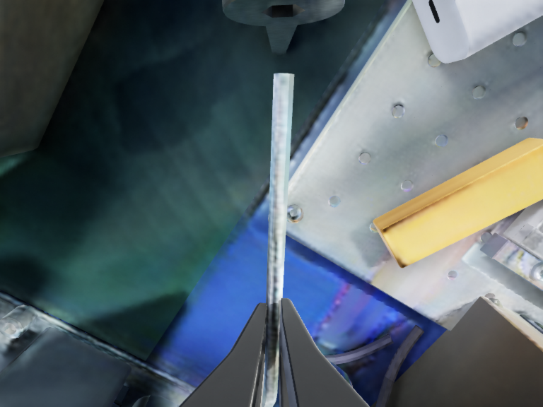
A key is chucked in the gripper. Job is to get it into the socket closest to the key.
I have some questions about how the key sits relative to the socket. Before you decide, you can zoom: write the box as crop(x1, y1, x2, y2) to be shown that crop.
crop(170, 0, 380, 210)
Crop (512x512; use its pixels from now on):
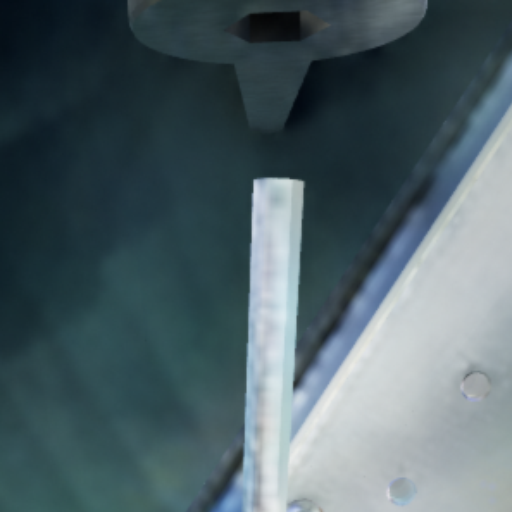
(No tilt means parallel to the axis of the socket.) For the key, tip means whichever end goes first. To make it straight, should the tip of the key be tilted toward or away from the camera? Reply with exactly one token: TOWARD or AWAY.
AWAY
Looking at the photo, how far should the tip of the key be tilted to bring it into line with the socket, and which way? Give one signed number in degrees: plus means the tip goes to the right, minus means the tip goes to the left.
-4°
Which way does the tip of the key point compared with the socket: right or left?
Right
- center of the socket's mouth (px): [276, 27]
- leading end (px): [278, 180]
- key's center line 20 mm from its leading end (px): [270, 360]
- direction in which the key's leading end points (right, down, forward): [0.04, -0.95, -0.32]
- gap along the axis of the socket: 15 mm
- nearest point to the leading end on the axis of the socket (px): [280, 179]
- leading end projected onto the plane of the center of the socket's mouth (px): [274, 29]
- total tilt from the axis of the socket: 5°
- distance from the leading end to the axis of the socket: 0 mm
